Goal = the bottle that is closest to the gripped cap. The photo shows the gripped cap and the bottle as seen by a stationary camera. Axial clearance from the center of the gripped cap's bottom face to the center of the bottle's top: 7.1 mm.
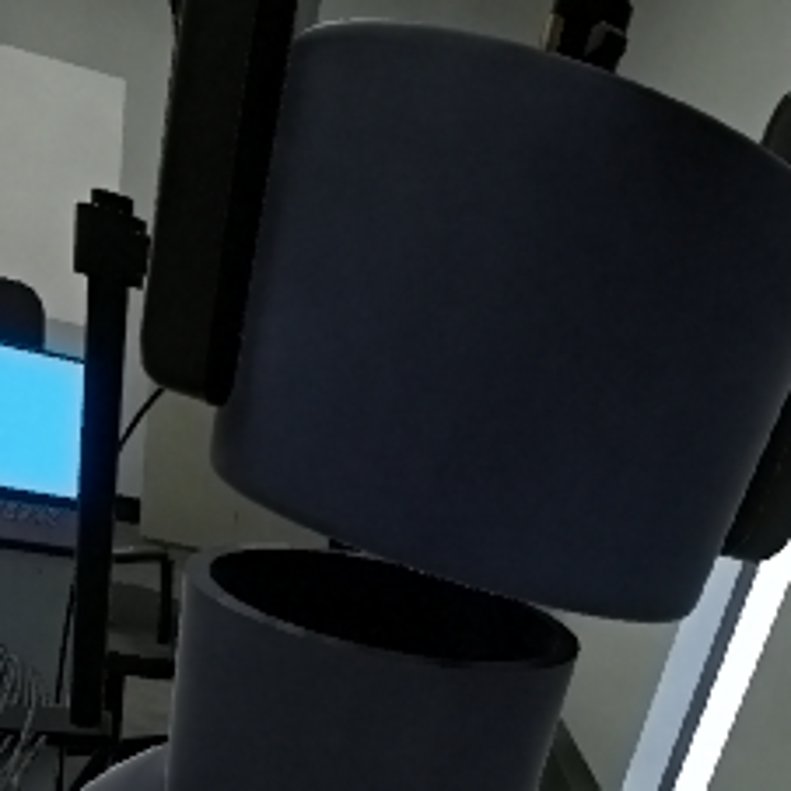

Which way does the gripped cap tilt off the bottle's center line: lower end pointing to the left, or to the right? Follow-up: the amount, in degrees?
Left, 4 degrees
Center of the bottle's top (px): (388, 597)
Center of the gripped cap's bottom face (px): (455, 536)
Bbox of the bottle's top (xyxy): [185, 542, 580, 671]
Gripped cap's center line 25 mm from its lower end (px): (553, 205)
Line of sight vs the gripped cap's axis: 82 degrees
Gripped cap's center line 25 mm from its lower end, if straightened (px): (531, 198)
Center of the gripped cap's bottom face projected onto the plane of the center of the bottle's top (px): (437, 615)
